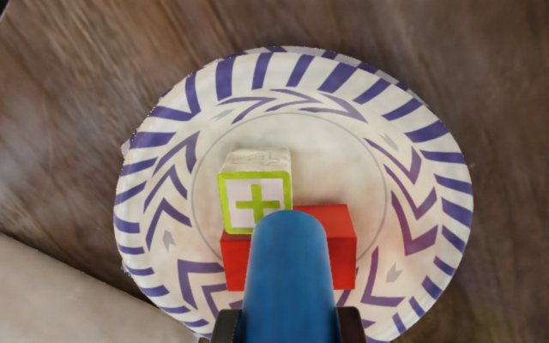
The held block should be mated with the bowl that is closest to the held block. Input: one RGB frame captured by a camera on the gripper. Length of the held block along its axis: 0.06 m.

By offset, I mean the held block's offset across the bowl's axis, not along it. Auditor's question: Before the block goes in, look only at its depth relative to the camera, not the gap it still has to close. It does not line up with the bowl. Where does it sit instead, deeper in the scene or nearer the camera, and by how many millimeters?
Nearer the camera, 6 mm

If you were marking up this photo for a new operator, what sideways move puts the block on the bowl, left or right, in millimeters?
Right, 1 mm

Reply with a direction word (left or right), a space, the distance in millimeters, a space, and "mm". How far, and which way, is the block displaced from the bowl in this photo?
left 1 mm

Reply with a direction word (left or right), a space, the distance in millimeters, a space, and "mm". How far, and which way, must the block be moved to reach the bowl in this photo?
right 1 mm

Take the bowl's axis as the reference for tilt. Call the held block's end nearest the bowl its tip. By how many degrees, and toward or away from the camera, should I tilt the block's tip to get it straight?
8 degrees, away from the camera.

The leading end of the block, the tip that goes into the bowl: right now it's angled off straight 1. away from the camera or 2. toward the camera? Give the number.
2

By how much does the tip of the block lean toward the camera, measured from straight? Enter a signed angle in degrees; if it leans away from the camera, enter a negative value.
8°
